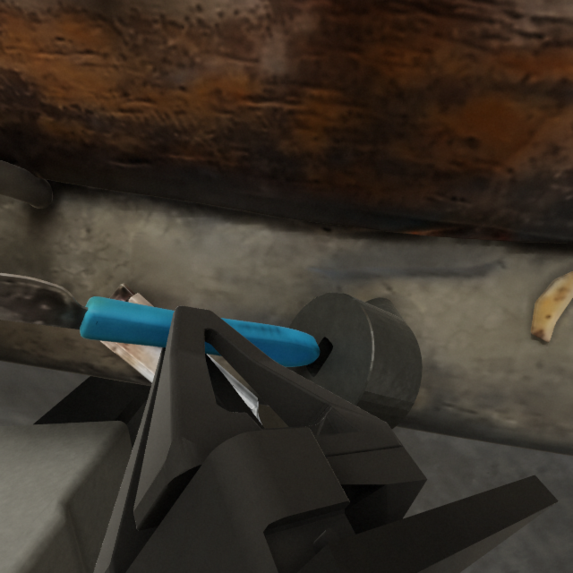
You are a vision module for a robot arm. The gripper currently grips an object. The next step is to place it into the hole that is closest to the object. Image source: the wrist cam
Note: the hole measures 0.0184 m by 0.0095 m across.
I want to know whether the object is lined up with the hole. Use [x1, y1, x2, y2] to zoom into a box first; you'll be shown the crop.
[240, 290, 370, 420]
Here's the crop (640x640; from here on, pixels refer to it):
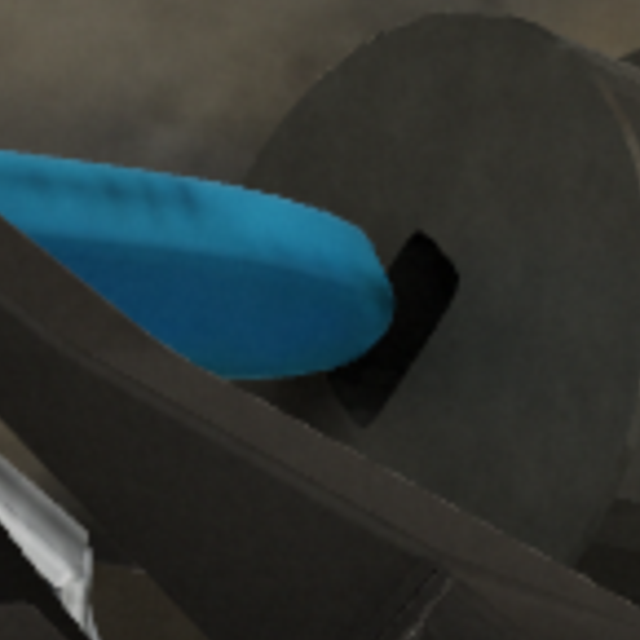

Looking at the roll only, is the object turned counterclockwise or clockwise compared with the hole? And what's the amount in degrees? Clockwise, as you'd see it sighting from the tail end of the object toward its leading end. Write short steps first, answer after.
Across its leading end, its midline runs from (354, 272) to (386, 342)
Matched to the hole, that would run from (348, 281) to (392, 333)
So it's rolled about 16° clockwise
Answer: 16 deg clockwise

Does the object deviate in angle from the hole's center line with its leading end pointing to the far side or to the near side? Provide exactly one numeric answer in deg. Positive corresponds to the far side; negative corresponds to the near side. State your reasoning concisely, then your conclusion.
Leading end at (370, 306)
30 mm back along its center line: (113, 268)
If it were straight, that would be at (115, 231)
The difference has a component of 6.6 px to the near side
At about 6.35 px/mm, that's 6.6 / 6.35 = 1.0 mm
Its tail end leans asin(1.0 / 30) = 2° that way, so its leading end points to the far side
Answer: 2

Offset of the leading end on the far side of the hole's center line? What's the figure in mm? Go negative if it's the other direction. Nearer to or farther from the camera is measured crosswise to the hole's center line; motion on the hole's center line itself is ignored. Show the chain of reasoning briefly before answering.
Leading end at (370, 306), hole at (391, 329)
Gap along the axis ≈ 1.8 mm
Pushed straight in, it lands at (384, 310)
Its miss has a component of 11.8 px to the far side
Scale that way ≈ 7.0 px/mm
Offset = 11.8 / 7.0 = 1.7 mm
Answer: 1.7
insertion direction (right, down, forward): [0.77, 0.31, 0.56]
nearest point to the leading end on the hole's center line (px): (377, 325)
